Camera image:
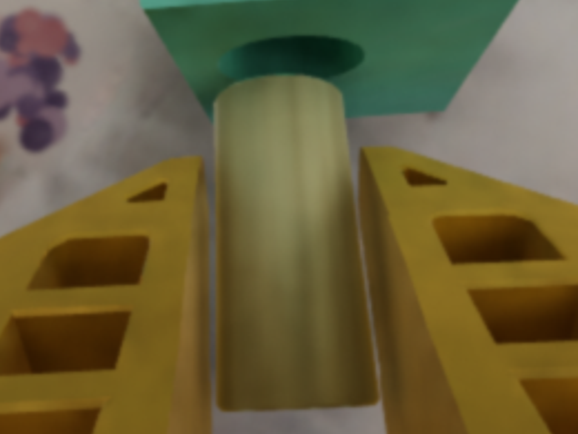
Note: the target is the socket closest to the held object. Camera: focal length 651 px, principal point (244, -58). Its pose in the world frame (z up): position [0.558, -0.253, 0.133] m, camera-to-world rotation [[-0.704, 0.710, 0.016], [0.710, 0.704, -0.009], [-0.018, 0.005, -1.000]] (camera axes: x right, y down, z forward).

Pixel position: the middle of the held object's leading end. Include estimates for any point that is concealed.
(278, 98)
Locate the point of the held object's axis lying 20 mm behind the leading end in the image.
(287, 244)
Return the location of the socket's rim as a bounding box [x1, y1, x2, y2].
[216, 35, 365, 84]
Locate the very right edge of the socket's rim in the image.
(365, 56)
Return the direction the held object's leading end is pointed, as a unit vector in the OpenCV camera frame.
[-0.03, -0.82, 0.57]
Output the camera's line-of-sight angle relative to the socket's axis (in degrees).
72
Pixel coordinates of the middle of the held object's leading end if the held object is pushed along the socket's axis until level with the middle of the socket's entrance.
(277, 86)
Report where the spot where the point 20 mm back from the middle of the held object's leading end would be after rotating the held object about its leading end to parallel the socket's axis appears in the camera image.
(288, 246)
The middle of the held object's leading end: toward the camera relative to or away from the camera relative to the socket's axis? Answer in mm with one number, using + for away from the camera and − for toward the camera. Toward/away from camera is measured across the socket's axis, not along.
11.1
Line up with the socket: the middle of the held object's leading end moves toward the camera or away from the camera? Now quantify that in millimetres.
11.1 mm toward
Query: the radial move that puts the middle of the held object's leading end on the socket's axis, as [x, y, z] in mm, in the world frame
[-5.0, -2.8, 9.7]
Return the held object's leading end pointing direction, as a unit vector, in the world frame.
[-0.55, -0.61, -0.57]
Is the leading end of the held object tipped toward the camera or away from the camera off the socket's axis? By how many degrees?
6° away
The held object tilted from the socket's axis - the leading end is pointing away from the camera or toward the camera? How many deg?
6° away
